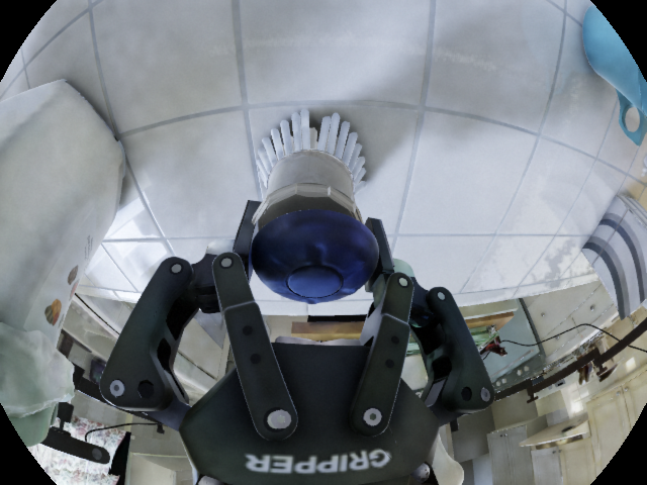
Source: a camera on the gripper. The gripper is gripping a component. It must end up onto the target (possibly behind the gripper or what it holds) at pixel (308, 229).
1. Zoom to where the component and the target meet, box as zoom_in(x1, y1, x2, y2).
zoom_in(230, 150, 430, 350)
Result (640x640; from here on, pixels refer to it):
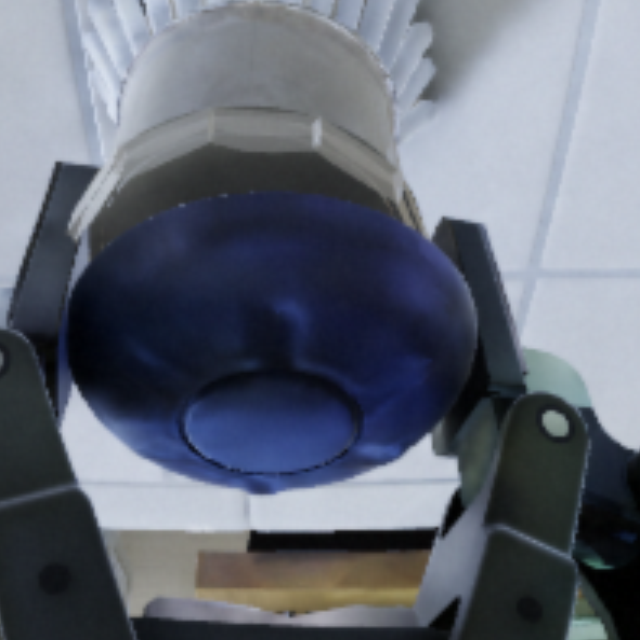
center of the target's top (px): (249, 255)
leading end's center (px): (270, 349)
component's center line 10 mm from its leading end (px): (270, 404)
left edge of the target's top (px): (76, 249)
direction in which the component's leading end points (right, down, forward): [-0.03, -0.71, 0.70]
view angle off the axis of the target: 42 degrees
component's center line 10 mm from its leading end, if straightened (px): (269, 404)
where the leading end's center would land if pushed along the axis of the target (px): (271, 291)

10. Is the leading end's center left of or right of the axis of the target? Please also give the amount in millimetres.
4 mm right

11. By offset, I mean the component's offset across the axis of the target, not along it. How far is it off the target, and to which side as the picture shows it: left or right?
4 mm to the right

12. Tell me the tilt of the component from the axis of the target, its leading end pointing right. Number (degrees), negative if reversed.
-1

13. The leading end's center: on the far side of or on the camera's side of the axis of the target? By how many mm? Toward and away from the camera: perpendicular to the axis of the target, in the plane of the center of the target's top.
7 mm to the far side

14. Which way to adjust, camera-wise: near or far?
Near.
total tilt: 1 degree
